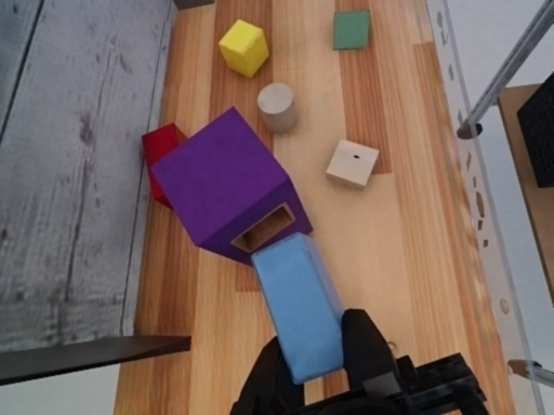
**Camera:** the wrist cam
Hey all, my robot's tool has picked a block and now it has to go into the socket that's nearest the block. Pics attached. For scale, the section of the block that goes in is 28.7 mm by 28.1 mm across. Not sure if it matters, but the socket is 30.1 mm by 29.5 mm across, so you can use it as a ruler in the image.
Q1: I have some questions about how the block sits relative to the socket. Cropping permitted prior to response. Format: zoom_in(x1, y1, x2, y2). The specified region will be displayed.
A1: zoom_in(110, 110, 410, 410)
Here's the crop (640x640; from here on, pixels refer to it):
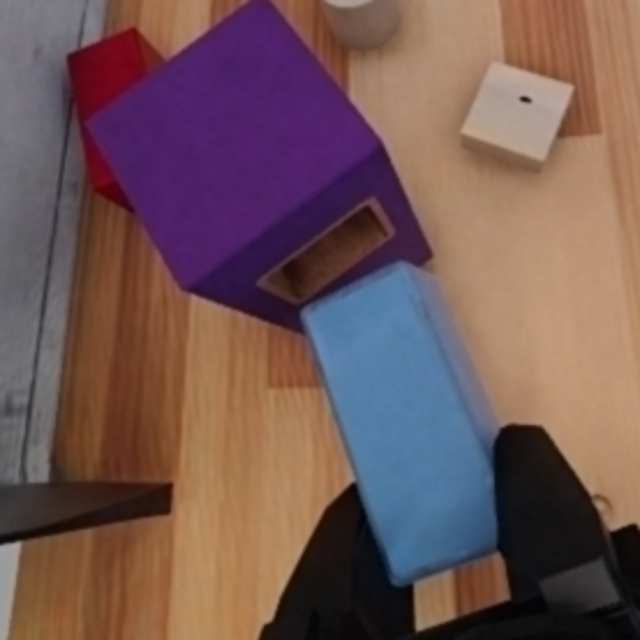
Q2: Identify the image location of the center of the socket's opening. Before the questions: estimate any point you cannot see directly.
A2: (331, 255)
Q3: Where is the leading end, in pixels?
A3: (369, 290)
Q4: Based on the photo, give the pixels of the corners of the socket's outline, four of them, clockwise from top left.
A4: (263, 279), (367, 203), (389, 235), (301, 300)
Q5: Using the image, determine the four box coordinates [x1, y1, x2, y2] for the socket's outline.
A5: [263, 203, 389, 300]
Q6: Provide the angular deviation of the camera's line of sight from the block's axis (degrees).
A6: 75.9
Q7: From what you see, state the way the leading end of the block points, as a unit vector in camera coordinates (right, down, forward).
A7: [-0.35, -0.86, 0.36]
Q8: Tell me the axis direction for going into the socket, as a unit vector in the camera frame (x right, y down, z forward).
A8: [-0.55, -0.75, 0.36]
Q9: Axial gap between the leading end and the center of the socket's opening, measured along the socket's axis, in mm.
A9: 12.7 mm
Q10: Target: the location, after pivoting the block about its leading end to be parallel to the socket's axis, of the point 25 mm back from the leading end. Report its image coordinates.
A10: (430, 376)
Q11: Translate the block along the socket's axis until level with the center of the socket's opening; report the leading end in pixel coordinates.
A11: (340, 249)
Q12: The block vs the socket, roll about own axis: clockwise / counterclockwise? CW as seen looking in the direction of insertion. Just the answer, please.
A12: Counterclockwise
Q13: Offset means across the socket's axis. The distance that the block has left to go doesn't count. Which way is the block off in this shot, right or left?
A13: It's off to the right.
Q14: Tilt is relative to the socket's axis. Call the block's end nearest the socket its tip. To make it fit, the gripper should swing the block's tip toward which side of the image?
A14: Left
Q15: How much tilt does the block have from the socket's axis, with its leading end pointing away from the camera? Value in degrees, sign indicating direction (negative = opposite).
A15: 0.0
